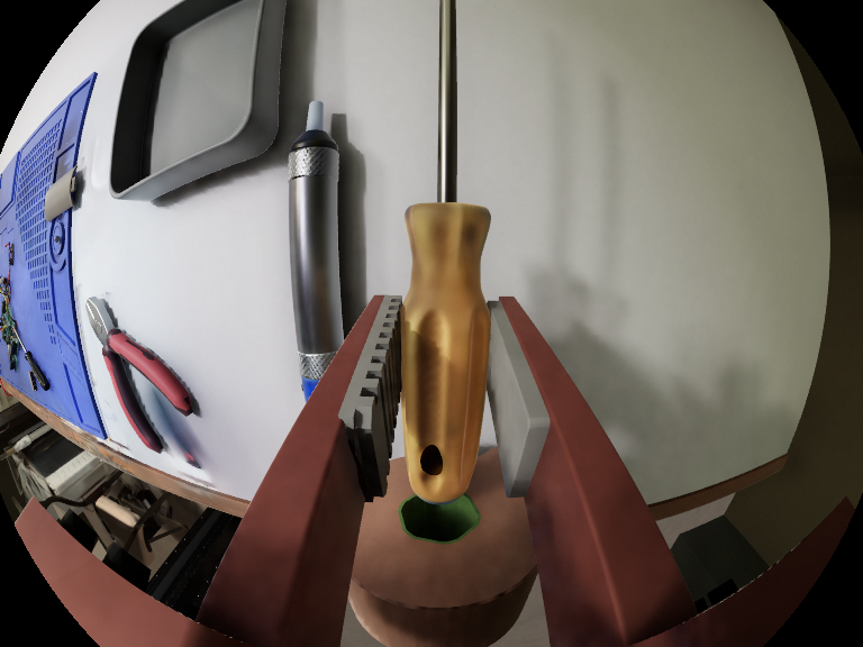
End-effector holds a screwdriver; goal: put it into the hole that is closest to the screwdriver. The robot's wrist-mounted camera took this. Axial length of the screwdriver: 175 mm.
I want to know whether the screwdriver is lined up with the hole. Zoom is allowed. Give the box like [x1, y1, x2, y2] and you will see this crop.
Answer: [270, 240, 650, 620]
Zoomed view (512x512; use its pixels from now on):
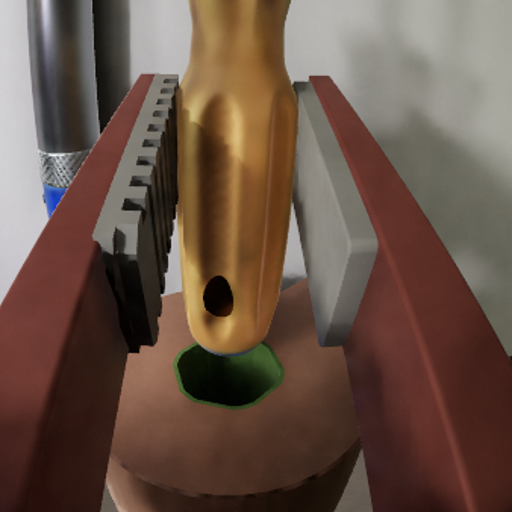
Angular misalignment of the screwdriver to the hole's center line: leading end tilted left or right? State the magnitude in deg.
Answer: left, 1 deg
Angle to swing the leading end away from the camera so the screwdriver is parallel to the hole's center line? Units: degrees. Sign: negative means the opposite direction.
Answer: -3
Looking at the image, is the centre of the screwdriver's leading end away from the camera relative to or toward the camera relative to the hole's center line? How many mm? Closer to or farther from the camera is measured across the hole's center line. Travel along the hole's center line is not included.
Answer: away, 5.8 mm
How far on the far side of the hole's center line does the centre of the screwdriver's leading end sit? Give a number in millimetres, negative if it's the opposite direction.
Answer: 5.8
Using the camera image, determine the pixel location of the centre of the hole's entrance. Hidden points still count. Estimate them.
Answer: [228, 368]
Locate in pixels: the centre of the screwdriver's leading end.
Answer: [228, 339]
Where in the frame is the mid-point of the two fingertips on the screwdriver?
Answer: [234, 124]
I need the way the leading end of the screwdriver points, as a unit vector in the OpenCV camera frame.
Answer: [-0.01, 0.97, 0.26]
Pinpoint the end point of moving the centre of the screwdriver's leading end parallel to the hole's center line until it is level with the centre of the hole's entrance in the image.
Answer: [228, 350]
